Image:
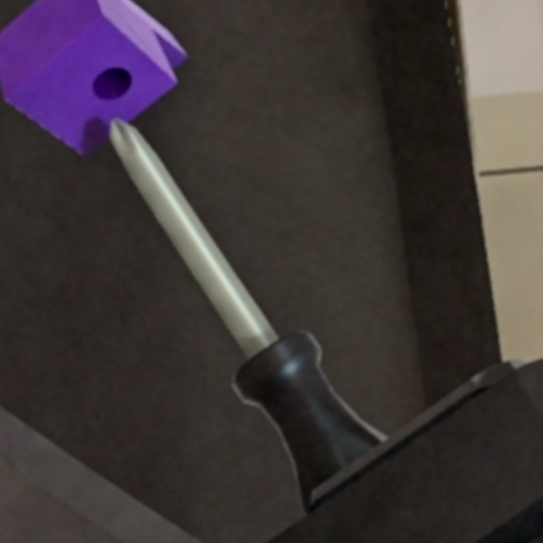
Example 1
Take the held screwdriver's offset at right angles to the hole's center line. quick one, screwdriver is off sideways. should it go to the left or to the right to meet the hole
to the right
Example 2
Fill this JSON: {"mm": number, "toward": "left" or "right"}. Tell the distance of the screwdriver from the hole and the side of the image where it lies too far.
{"mm": 2.0, "toward": "left"}
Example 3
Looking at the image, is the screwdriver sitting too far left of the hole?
Yes
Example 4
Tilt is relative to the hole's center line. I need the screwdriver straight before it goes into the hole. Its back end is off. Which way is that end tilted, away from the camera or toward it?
Away from the camera.
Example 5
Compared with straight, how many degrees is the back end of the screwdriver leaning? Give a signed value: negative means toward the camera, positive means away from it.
+16°
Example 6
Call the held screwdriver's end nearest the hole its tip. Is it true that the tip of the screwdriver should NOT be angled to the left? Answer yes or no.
yes
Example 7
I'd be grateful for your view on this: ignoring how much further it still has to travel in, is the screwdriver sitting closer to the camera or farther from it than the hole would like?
farther
